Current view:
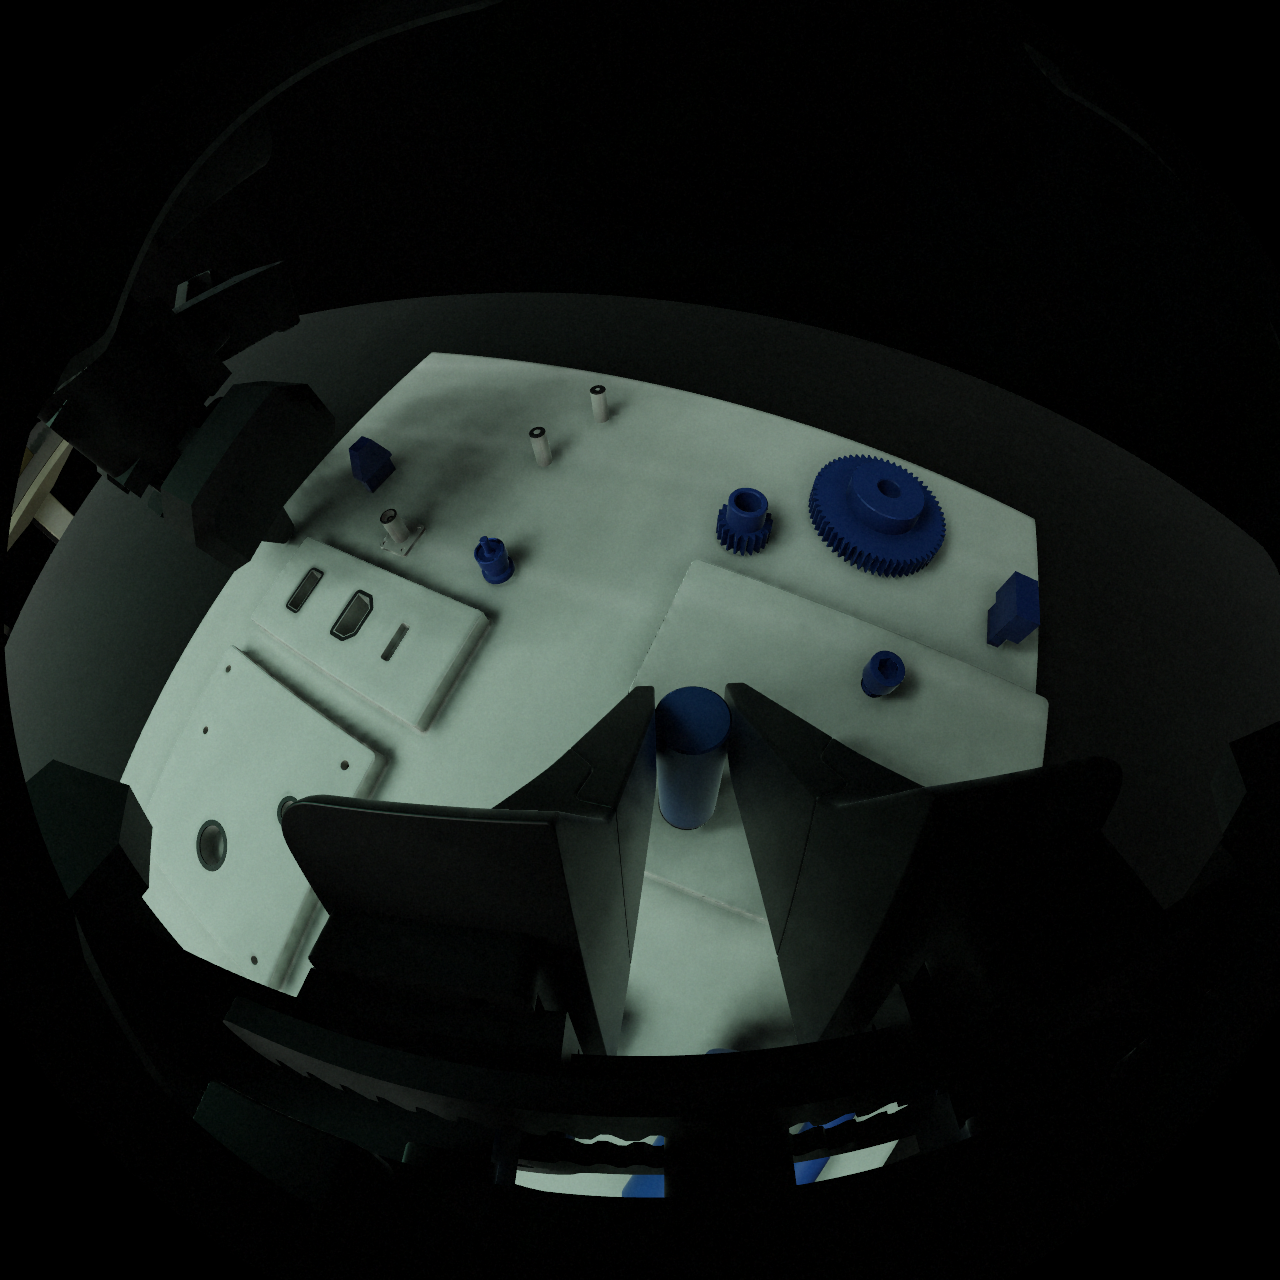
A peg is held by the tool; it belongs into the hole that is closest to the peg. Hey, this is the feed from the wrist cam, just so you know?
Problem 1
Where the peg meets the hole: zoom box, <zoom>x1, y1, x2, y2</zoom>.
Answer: <zoom>610, 710, 790, 890</zoom>
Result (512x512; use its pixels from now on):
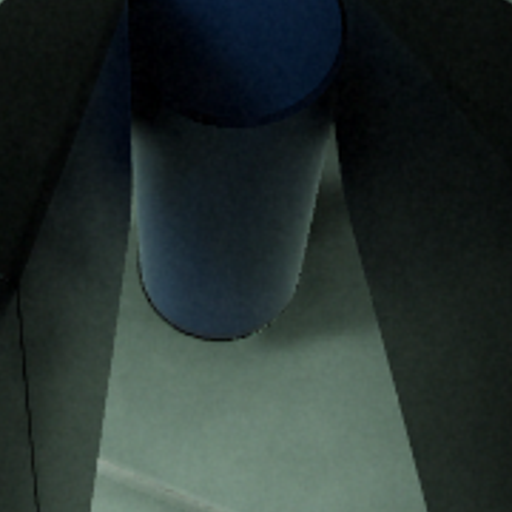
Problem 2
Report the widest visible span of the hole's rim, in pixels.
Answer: 161 px
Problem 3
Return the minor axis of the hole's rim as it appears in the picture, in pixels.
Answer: 155 px
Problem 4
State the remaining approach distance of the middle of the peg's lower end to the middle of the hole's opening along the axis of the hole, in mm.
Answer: Hard to tell when looking along the axis: about 0 to 14 mm. A look from the side would settle it.
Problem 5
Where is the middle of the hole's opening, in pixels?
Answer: x=220, y=261
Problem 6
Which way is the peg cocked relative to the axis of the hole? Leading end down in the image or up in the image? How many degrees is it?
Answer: Down, 12 degrees
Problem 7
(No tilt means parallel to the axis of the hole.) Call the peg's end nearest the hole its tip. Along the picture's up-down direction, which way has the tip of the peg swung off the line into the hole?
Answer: Downward
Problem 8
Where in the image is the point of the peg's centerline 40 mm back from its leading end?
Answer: x=232, y=82
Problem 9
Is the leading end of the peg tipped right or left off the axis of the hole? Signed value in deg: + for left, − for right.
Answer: 0
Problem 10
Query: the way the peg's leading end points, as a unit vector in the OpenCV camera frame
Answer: [0.06, 0.62, 0.78]
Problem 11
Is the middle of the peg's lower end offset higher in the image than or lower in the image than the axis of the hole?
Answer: Lower
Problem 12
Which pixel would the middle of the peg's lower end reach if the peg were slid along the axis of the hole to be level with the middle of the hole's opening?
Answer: x=217, y=275
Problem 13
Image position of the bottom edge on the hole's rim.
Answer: x=221, y=340
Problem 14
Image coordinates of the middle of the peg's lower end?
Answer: x=220, y=265
